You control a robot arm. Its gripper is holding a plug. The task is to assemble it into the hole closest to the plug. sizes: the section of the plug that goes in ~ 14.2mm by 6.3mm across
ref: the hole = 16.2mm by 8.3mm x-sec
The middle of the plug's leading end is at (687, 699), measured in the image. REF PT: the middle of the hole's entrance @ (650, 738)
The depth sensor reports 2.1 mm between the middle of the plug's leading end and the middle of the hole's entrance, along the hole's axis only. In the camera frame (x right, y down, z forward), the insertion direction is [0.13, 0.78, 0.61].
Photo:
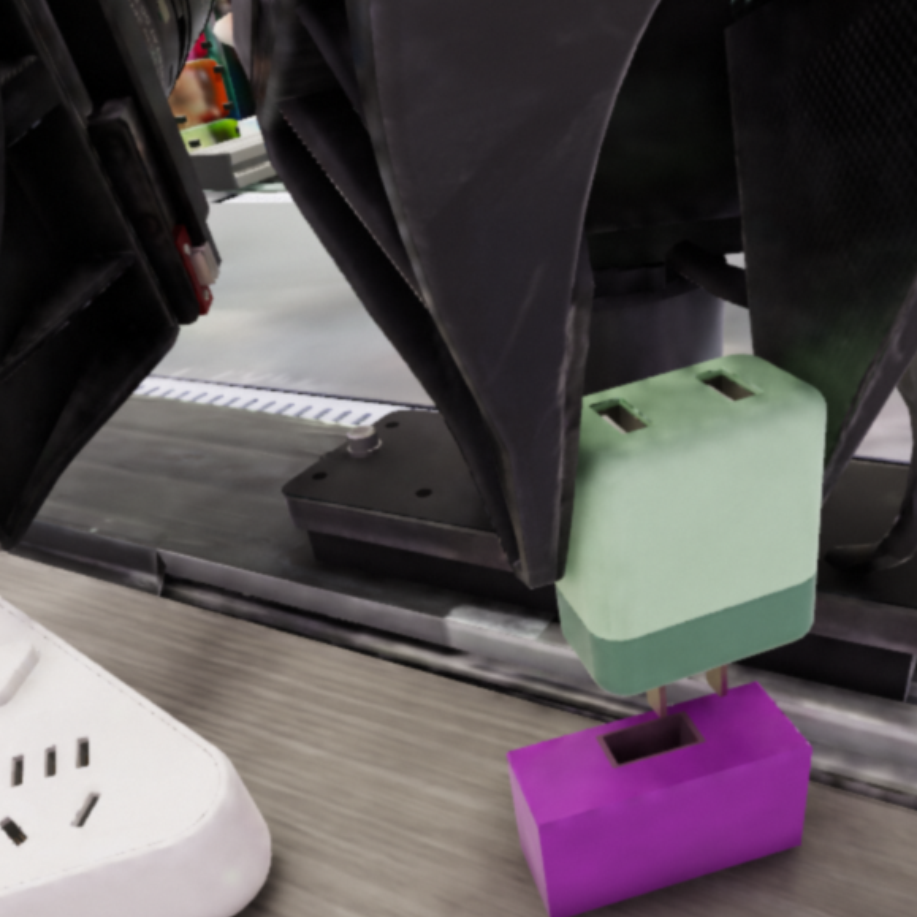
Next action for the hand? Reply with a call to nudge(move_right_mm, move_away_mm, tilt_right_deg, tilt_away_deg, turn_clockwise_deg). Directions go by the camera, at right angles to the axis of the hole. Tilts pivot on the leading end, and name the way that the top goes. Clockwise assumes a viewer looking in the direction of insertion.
nudge(-7.1, -9.0, 2, 0, 2)
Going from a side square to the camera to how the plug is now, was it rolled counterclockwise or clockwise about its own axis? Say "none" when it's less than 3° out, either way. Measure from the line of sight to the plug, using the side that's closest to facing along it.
Counterclockwise
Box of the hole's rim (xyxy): [602, 714, 699, 764]
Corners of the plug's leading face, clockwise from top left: (646, 701), (712, 679), (728, 697), (661, 720)
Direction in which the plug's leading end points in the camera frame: [0.16, 0.78, 0.61]
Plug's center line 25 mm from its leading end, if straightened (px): (687, 592)
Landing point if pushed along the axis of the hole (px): (687, 707)
